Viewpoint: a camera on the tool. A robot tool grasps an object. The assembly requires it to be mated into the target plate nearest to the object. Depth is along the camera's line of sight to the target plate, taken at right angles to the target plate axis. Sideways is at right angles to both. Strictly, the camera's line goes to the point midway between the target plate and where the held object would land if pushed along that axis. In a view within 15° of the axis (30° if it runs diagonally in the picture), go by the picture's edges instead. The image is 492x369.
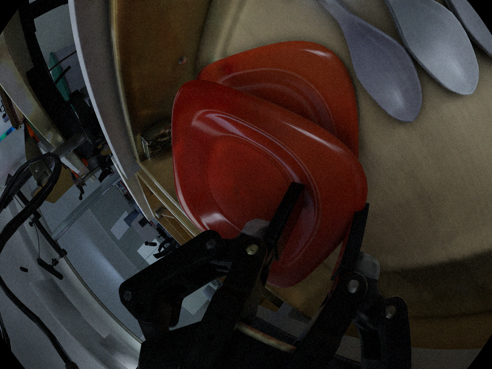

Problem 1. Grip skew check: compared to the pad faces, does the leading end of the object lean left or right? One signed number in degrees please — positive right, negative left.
6.8

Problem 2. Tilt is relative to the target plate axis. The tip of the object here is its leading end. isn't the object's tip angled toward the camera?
no

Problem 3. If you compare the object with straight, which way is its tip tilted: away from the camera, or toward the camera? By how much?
Away from the camera, 11.4 degrees

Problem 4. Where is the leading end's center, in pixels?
[244, 192]

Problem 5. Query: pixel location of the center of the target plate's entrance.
[266, 142]

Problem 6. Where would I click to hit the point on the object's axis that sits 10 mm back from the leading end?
[236, 198]

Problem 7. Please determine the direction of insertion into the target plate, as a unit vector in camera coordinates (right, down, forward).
[0.61, -0.62, 0.49]

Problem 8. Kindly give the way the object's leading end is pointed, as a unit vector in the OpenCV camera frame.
[0.62, -0.44, 0.65]

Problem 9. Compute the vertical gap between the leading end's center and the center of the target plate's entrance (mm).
47.4

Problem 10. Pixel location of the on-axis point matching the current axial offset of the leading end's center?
[230, 174]

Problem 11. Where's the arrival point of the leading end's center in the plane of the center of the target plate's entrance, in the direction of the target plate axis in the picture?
[276, 157]

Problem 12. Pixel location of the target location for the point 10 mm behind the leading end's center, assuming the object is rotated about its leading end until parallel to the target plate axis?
[236, 200]
